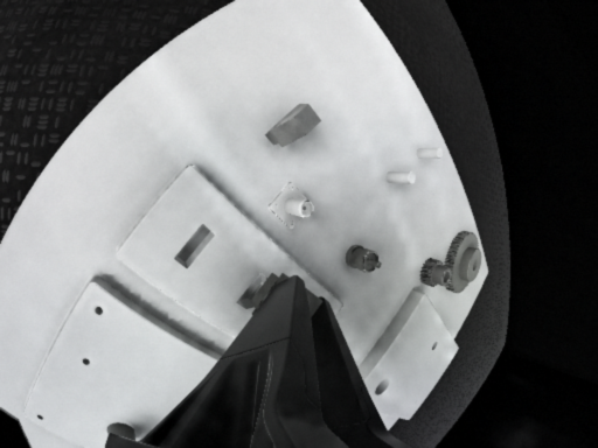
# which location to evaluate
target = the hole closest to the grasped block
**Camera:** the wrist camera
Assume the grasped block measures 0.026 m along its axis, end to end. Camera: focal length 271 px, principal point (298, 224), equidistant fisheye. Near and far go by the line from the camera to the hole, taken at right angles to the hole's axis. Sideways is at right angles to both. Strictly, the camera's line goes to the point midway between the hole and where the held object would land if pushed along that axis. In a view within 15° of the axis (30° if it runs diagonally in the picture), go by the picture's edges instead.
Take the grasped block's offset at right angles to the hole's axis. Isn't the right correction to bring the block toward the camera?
No
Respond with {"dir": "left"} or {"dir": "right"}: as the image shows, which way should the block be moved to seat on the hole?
{"dir": "left"}
